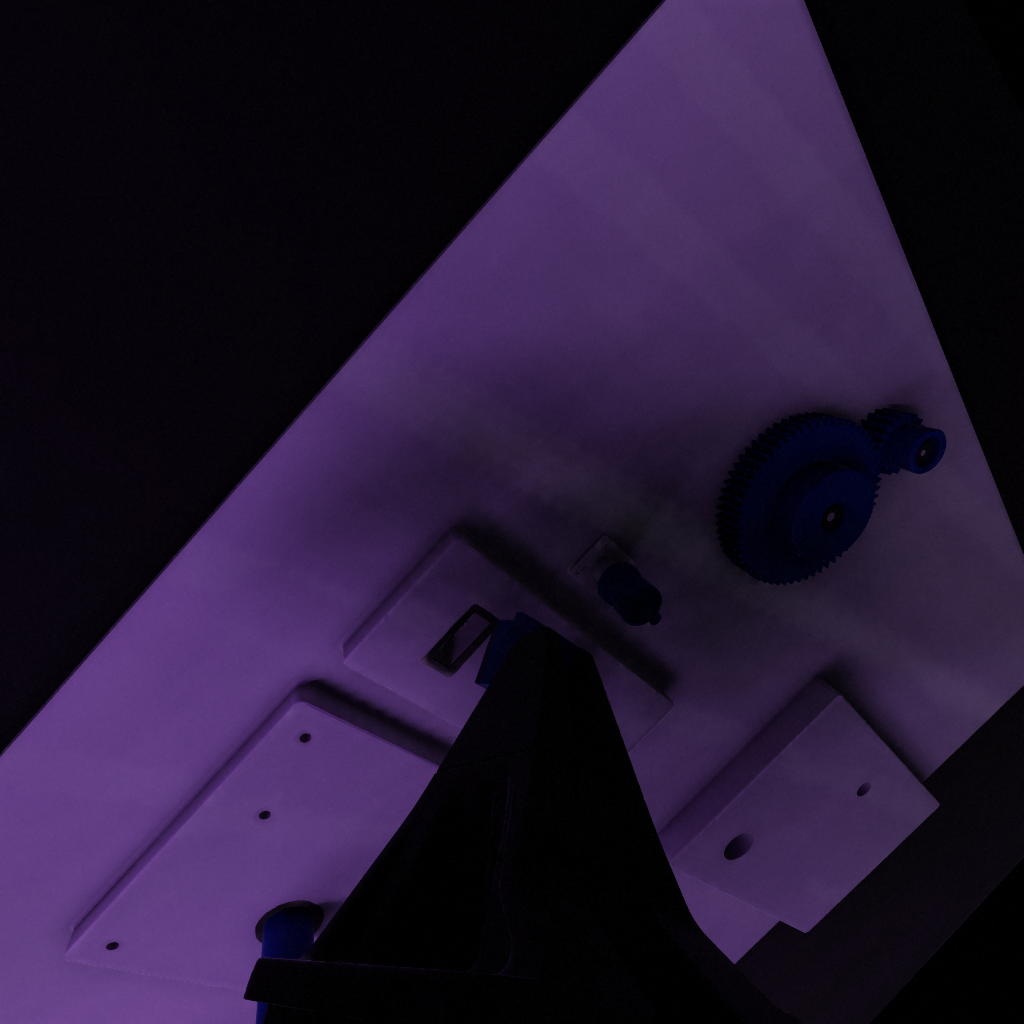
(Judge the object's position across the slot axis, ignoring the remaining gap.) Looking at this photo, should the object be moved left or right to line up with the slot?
It should be moved left.
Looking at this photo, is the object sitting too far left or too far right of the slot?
It's sitting too far right.
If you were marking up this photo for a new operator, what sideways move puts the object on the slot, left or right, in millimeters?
Left, 6.8 mm
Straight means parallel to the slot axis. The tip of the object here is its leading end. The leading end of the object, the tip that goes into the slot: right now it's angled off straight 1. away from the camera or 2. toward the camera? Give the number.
1
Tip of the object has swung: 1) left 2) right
1
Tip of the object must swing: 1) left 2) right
2
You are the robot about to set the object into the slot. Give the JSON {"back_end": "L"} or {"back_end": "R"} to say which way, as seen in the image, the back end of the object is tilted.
{"back_end": "R"}
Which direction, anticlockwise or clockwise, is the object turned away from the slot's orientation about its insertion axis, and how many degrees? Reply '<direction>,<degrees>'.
anticlockwise,3.1
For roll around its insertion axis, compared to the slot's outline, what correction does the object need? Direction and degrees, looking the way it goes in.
Clockwise 3.1°
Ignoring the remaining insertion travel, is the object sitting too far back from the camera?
No.
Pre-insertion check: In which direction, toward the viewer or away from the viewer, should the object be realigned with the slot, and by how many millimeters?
Away from the viewer, 2.9 mm
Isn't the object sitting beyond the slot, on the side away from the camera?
No
